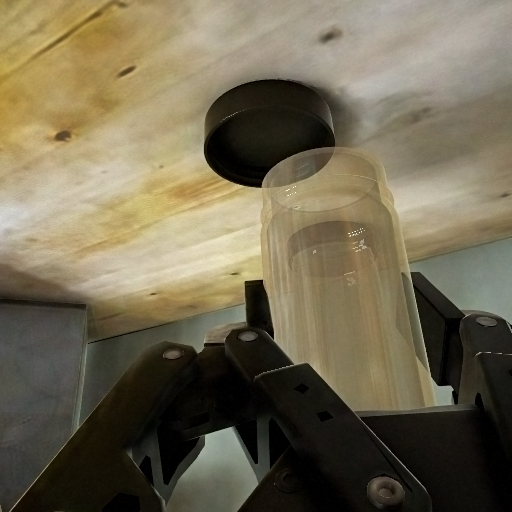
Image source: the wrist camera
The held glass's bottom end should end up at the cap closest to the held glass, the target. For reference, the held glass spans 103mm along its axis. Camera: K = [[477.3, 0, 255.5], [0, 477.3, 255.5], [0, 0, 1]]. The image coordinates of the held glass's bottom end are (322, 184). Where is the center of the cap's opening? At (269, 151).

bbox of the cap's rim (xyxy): [206, 107, 332, 186]
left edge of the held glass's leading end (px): (261, 191)
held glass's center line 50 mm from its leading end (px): (339, 316)
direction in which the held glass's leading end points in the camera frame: [-0.05, -0.91, 0.41]
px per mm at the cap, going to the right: 2.7
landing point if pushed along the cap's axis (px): (318, 150)
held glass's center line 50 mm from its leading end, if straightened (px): (338, 315)
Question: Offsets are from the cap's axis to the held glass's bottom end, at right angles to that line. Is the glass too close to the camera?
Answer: No.
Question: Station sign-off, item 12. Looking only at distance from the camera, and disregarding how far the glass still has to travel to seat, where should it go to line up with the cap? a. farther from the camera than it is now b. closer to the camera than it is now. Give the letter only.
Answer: b
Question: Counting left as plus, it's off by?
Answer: -18 mm
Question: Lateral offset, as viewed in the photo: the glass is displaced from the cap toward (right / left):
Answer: Right
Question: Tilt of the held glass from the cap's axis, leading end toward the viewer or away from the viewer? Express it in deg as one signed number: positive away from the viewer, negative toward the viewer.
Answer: -1
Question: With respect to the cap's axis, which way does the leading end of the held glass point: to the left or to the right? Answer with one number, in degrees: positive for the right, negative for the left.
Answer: -1
